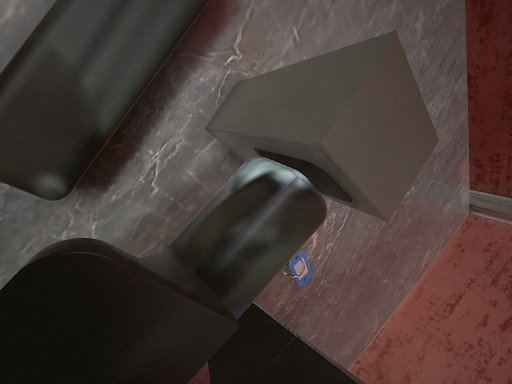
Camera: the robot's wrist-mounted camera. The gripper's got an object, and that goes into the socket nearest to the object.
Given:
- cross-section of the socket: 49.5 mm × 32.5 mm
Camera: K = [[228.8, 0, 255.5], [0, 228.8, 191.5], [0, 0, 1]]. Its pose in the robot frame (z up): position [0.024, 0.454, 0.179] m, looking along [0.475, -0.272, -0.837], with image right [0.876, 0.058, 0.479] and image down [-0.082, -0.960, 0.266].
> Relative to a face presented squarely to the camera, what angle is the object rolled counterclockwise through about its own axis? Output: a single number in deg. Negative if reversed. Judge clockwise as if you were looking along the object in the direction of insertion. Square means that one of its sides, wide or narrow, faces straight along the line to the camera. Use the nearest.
-32
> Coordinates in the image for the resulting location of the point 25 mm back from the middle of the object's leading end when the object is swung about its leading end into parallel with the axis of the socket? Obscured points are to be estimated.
[260, 224]
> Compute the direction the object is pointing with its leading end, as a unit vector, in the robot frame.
[0.67, 0.74, 0.10]
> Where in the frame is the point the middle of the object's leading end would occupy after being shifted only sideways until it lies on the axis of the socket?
[294, 182]
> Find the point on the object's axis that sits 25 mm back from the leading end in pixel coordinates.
[253, 219]
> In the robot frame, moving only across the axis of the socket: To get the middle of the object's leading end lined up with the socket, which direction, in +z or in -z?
-z
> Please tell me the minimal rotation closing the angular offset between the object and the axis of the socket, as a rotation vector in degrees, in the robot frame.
[-5, 3, 7]
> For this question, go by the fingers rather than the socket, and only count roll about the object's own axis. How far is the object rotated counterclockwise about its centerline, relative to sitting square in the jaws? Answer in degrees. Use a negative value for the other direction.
-2
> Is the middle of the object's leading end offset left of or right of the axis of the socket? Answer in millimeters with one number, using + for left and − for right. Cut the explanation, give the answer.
2.3
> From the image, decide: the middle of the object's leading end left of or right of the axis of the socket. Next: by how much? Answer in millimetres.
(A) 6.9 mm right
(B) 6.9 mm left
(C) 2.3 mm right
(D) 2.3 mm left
D
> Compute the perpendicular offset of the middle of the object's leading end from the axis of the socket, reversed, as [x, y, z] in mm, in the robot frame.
[6.2, -4.4, -5.6]
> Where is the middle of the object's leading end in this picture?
[292, 176]
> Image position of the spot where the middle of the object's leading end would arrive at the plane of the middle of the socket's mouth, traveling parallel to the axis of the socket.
[298, 167]
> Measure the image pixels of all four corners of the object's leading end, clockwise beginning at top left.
[260, 152], [303, 169], [333, 205], [285, 180]
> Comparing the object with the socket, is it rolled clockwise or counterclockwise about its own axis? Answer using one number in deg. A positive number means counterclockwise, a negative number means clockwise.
4
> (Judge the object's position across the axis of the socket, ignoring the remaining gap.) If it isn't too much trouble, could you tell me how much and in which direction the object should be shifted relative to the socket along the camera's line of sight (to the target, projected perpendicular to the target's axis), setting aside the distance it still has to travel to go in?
9.1 mm away from the camera
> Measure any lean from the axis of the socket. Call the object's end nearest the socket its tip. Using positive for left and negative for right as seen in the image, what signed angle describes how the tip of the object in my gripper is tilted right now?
-9°
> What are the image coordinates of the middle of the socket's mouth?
[299, 174]
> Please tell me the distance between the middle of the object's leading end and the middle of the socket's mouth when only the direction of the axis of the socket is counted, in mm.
4.6
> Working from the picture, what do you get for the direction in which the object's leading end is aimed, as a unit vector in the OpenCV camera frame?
[0.67, -0.74, 0.03]
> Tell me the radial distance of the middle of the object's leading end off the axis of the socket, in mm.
9.4
